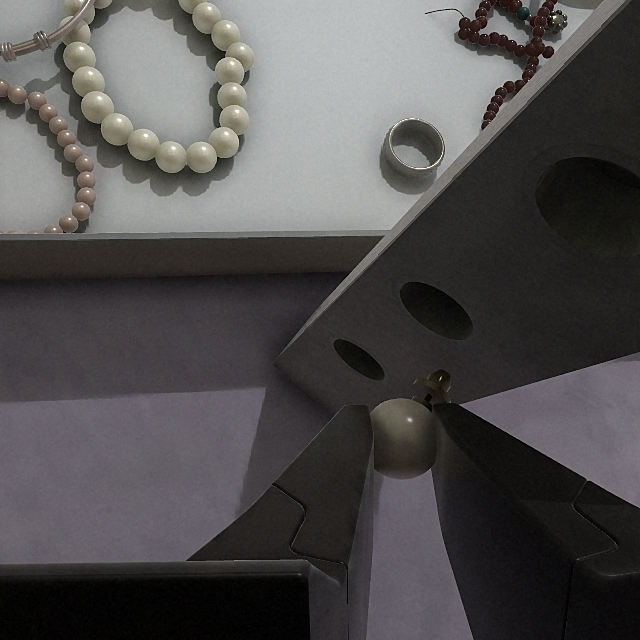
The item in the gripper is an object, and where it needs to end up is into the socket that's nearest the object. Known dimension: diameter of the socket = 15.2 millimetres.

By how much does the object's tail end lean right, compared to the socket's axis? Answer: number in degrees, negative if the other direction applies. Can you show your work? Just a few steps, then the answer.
Leading end at (445, 372)
20 mm back along its center line: (380, 468)
If it were straight, that would be at (380, 468)
The difference has a component of 0.9 px right
At about 6.43 px/mm, that's 0.9 / 6.43 = 0.1 mm
Its tail end leans asin(0.1 / 20) = 0° that way
Answer: 0
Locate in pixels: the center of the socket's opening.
(435, 311)
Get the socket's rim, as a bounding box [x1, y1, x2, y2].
[400, 281, 473, 339]
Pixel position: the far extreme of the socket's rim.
(425, 327)
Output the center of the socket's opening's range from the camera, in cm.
12.0 cm
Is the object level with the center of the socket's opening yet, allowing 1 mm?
no
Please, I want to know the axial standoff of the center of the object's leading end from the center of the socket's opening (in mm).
9.5 mm
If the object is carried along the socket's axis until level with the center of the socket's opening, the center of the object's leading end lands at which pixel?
(473, 331)
